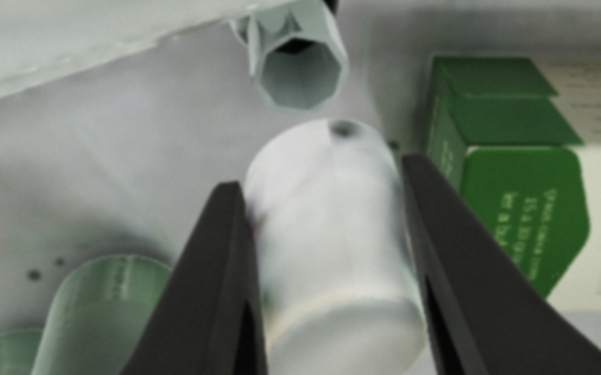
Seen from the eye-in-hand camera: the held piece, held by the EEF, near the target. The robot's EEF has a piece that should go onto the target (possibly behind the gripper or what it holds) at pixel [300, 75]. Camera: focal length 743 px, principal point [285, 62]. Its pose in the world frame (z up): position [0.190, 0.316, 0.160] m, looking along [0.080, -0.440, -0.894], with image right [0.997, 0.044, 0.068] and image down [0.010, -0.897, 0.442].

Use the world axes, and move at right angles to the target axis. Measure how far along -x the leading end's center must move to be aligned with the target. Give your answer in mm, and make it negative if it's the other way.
0
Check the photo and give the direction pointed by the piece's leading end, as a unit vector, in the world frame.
[-0.01, 0.10, -0.99]
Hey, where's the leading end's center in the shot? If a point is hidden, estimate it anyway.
[318, 176]
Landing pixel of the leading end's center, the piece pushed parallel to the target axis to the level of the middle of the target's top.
[301, 85]
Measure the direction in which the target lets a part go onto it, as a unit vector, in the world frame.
[0.00, 0.00, -1.00]
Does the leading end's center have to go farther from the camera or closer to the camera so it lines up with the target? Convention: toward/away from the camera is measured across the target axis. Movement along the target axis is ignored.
Closer
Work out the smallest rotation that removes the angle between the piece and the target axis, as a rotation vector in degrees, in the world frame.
[-6, 0, 0]
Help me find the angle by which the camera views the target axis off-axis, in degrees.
28°
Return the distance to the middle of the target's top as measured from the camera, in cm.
13.0 cm
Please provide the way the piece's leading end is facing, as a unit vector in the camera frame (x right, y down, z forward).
[-0.07, -0.53, 0.84]
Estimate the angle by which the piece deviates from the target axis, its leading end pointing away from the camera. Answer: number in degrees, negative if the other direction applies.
-6
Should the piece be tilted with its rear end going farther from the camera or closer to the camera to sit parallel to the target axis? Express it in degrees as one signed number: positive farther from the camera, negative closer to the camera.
-6
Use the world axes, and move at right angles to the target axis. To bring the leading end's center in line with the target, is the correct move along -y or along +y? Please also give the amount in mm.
+y, 2 mm
